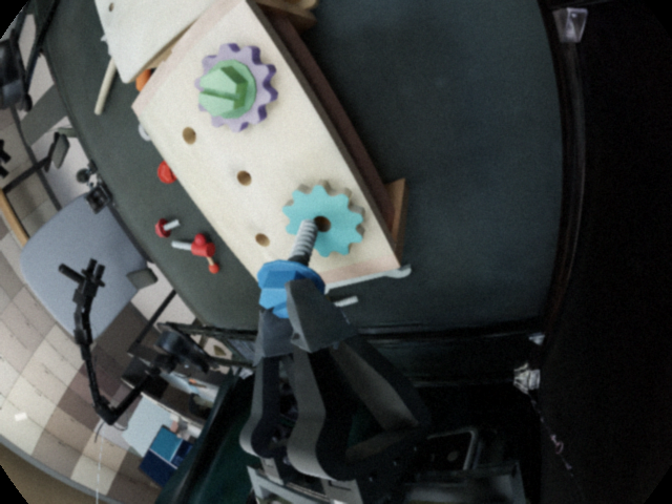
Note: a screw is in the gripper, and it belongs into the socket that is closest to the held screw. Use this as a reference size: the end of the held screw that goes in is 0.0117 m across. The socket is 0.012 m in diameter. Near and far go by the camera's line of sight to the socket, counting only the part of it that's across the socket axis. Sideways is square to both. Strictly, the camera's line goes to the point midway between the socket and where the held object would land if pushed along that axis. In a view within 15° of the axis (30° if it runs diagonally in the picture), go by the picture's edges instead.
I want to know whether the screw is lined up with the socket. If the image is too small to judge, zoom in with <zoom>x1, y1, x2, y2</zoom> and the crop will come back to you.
<zoom>250, 180, 360, 290</zoom>
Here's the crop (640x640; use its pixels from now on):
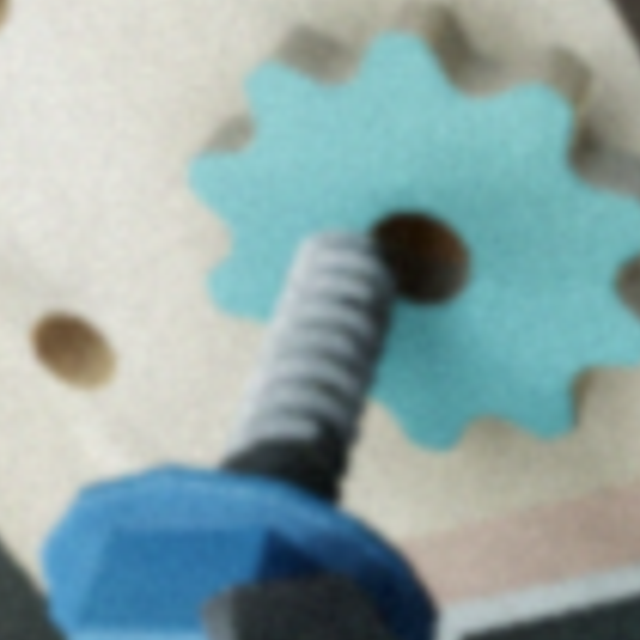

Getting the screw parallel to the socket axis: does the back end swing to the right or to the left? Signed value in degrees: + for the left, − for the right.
8

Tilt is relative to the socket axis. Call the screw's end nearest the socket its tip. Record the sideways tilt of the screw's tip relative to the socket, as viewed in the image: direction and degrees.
Left, 8°

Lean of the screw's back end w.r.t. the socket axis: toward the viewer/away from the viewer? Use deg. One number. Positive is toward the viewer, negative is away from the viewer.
-1

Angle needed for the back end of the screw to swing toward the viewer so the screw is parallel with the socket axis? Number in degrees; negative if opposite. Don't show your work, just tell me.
1

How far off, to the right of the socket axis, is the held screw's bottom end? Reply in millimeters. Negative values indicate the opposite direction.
-6.3

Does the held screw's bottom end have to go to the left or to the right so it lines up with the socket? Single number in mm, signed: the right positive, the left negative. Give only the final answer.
6.3
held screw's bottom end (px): (344, 266)
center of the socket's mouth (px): (417, 260)
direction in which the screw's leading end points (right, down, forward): [0.14, -0.70, 0.70]
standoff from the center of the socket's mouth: 4.3 mm
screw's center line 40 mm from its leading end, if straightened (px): (194, 523)
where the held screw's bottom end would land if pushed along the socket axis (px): (358, 244)
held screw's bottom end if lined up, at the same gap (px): (405, 282)
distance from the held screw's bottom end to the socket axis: 6.7 mm
